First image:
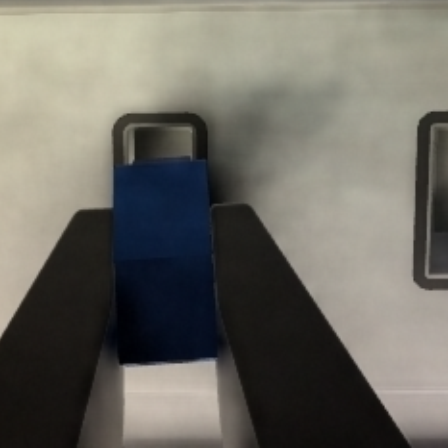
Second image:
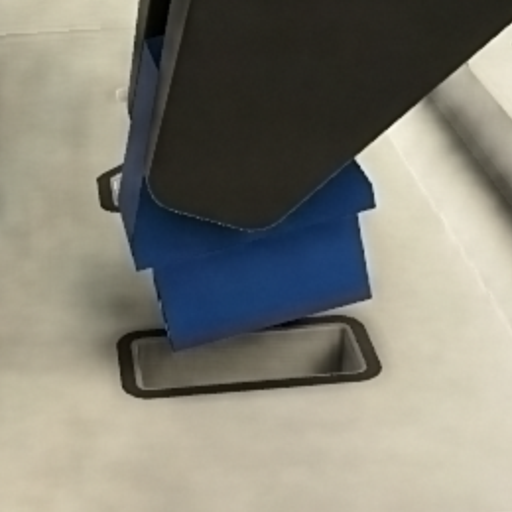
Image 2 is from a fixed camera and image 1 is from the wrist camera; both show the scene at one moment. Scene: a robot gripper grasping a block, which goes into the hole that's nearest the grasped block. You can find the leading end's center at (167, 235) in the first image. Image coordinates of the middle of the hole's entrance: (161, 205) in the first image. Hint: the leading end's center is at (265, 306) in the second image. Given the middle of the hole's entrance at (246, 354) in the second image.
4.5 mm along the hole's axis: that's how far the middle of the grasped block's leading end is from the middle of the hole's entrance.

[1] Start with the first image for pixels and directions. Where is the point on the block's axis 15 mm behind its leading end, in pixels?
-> (166, 274)
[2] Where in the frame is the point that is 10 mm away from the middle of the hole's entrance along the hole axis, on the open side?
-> (158, 243)
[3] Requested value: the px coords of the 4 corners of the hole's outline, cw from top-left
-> (127, 127), (192, 127), (194, 280), (131, 281)
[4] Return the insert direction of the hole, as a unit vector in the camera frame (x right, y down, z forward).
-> [0.00, -0.21, 0.98]
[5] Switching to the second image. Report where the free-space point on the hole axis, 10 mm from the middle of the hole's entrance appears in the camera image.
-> (246, 257)
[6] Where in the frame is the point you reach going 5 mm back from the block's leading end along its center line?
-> (254, 258)
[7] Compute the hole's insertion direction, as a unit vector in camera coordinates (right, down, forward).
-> [0.03, 0.90, 0.43]
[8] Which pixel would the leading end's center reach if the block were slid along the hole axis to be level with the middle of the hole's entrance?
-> (264, 348)
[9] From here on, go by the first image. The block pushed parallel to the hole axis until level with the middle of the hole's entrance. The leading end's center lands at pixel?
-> (167, 219)
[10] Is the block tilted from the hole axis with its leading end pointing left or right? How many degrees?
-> 0.3 deg left
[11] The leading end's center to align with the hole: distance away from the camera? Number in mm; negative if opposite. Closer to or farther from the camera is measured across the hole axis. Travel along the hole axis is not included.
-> -1.7
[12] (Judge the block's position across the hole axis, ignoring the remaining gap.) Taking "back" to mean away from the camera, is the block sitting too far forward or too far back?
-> too far back
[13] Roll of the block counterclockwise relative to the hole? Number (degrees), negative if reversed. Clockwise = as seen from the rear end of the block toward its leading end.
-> 2.9
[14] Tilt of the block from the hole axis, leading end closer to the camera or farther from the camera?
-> Farther
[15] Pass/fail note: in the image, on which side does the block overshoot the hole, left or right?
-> Right
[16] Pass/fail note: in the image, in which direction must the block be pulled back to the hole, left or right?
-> Left
